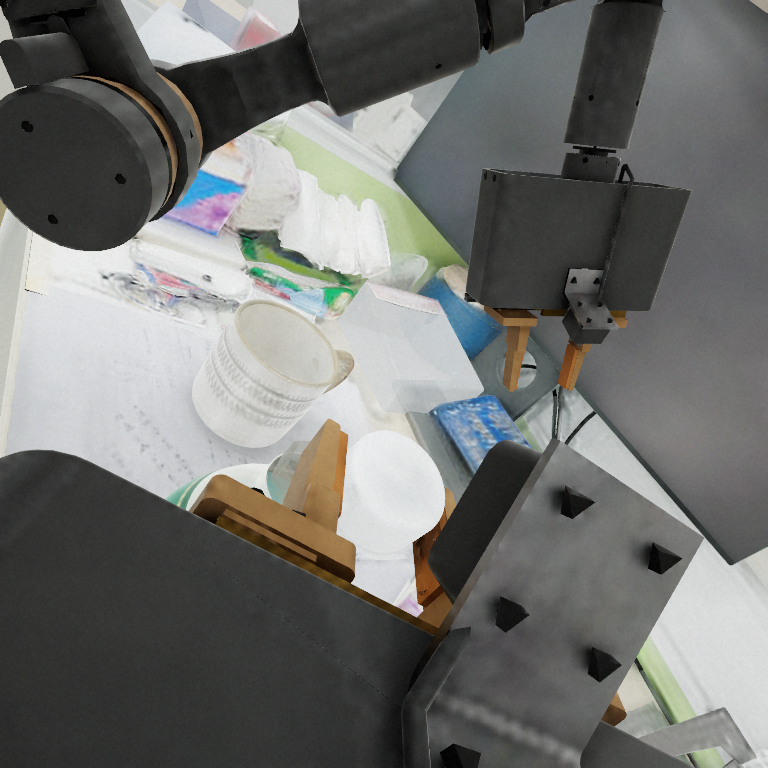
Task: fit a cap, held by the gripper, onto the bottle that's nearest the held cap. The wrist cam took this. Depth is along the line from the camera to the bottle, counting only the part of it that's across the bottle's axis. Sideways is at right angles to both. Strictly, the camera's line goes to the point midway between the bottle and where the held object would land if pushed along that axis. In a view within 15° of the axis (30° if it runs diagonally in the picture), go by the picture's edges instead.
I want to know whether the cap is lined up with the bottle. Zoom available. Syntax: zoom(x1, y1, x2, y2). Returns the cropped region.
zoom(250, 410, 500, 660)
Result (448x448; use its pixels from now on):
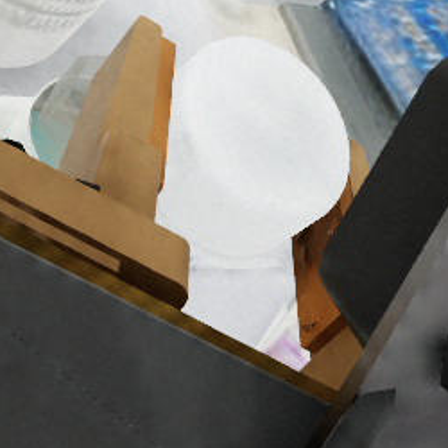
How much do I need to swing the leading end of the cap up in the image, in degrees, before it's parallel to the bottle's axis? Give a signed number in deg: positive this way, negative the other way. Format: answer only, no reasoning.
-2
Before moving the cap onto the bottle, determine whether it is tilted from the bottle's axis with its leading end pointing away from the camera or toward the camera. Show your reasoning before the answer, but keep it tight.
Leading end at [214, 166]
10 mm back along its center line: [249, 140]
If it were straight, that would be at [253, 131]
The difference has a component of 7.9 px toward the camera
At about 4.02 px/mm, that's 7.9 / 4.02 = 2.0 mm
Its back end leans asin(2.0 / 10) = 12° that way, so its leading end points away from the camera
Answer: away
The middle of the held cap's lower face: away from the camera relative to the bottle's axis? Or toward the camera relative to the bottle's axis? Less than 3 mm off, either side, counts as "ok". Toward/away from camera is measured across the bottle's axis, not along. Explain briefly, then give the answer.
Leading end at [214, 166], bottle at [131, 115]
Gap along the axis ≈ 4.8 mm
Pushed straight on, it lands at [196, 183]
Its miss has a component of 2.2 px away from the camera
Scale that way ≈ 4.2 px/mm
Offset = 2.2 / 4.2 = 0.5 mm
Answer: ok
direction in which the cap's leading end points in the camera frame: [-0.54, 0.53, 0.65]
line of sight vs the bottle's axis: 50°
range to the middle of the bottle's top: 15.7 cm
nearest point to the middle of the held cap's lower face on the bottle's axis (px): [148, 98]
